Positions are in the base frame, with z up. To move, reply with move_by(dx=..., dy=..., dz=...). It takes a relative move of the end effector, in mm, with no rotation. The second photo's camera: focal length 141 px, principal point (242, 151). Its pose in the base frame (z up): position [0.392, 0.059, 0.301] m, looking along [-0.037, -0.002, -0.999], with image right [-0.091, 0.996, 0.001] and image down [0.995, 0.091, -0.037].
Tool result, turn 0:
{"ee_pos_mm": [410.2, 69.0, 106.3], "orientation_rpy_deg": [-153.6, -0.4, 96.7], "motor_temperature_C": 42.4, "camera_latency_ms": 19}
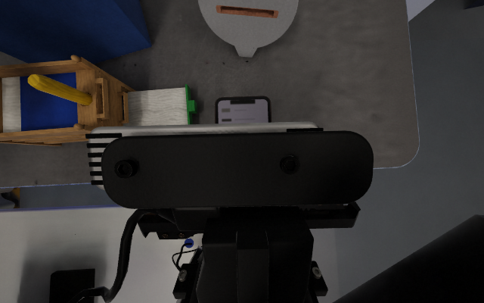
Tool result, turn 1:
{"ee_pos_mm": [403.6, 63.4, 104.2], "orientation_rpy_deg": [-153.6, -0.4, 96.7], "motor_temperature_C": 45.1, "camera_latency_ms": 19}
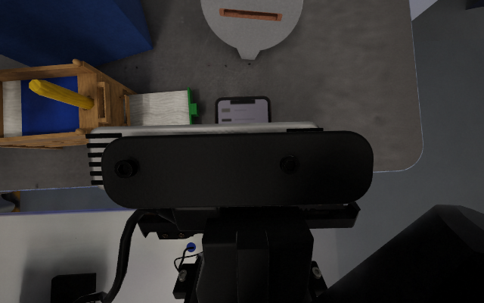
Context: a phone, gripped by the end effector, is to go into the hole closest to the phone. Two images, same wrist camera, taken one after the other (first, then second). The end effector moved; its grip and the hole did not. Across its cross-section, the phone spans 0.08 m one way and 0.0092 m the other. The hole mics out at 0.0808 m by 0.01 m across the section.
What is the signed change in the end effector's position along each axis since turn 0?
[-6.6, -5.6, -2.1]
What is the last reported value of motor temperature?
45.1 C
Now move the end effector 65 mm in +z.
move_by(dx=0.0, dy=0.0, dz=65.0)
